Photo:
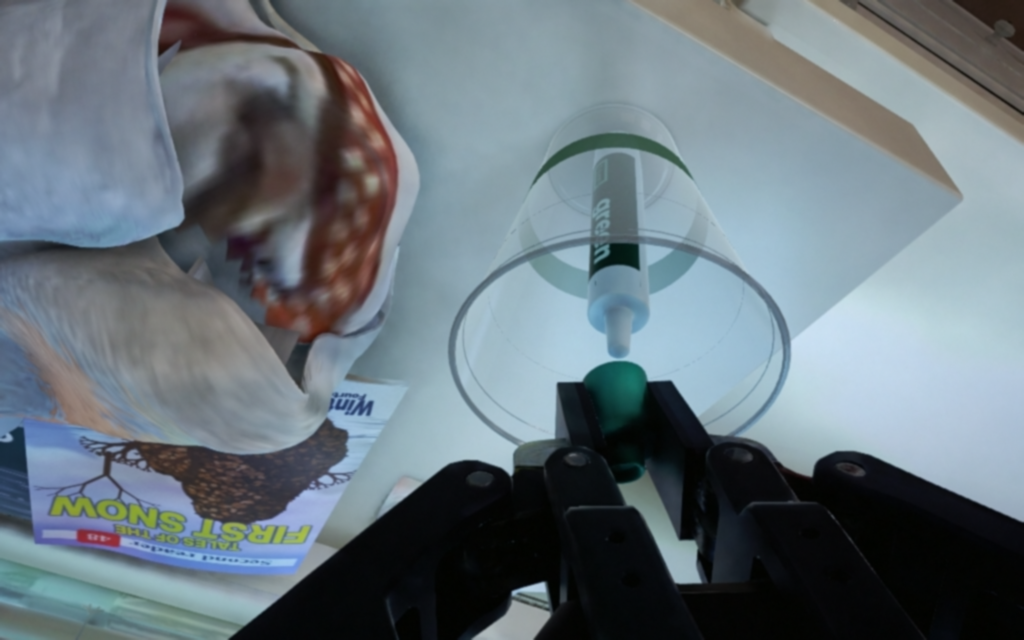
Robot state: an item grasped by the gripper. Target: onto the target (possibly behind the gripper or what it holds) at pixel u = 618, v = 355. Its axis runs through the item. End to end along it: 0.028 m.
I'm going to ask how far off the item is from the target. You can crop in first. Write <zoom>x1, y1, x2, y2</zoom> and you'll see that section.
<zoom>510, 310, 700, 500</zoom>
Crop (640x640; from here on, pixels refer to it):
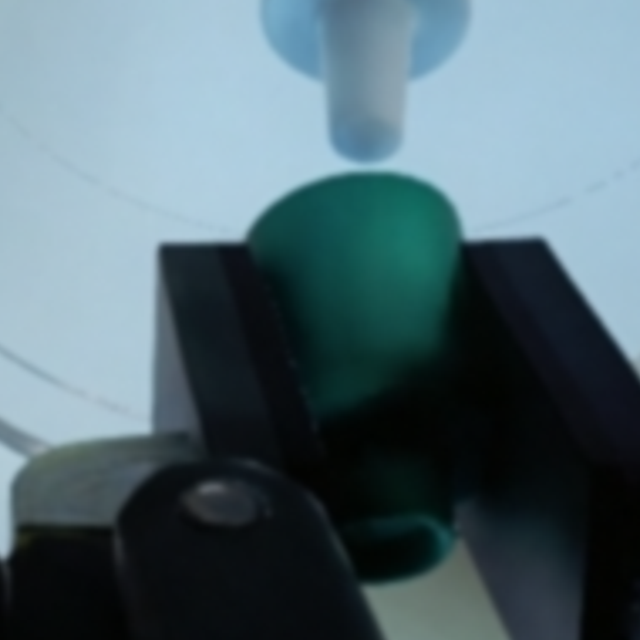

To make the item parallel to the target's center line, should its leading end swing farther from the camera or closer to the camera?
farther

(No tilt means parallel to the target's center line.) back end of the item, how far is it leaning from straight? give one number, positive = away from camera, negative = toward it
+4°

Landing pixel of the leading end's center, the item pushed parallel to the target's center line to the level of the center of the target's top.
(346, 160)

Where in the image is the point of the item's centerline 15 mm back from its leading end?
(366, 399)

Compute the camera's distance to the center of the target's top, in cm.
18.1 cm

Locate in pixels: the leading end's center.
(347, 237)

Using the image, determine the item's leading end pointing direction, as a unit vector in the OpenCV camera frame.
[0.01, -0.73, 0.69]

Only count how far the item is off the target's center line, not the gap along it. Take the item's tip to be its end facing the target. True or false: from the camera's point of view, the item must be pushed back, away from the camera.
False

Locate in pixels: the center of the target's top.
(366, 151)
